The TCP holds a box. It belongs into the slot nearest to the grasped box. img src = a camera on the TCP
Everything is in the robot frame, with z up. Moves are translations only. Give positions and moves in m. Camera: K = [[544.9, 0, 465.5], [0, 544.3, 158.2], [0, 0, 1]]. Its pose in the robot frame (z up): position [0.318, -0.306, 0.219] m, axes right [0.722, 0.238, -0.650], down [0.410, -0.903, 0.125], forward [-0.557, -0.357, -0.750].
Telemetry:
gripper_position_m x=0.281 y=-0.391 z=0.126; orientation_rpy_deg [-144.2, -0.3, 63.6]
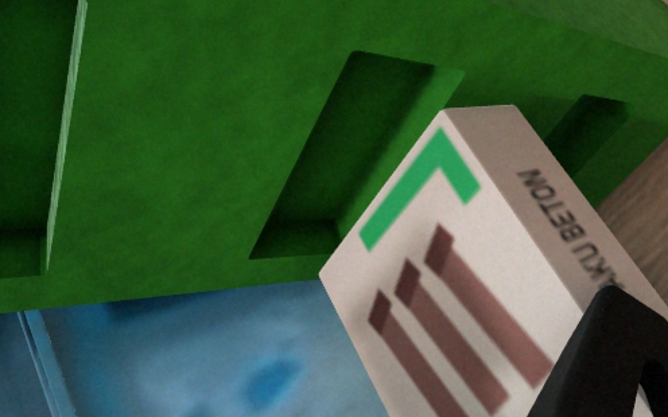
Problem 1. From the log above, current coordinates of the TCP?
x=0.281 y=-0.391 z=0.126
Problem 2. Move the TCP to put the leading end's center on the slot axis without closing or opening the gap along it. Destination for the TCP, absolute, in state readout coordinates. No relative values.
x=0.278 y=-0.390 z=0.140
